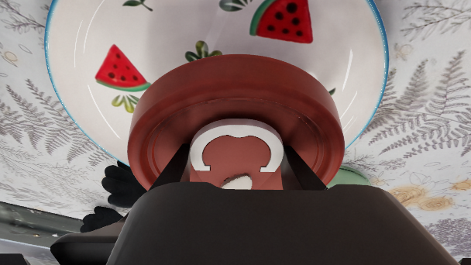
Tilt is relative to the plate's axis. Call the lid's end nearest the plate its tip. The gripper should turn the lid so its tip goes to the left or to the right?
So the tip goes to the right.

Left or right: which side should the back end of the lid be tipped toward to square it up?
Left

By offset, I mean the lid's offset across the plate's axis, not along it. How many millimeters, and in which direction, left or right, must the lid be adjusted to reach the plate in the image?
13.7 mm, left

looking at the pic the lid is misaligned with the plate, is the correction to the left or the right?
to the left
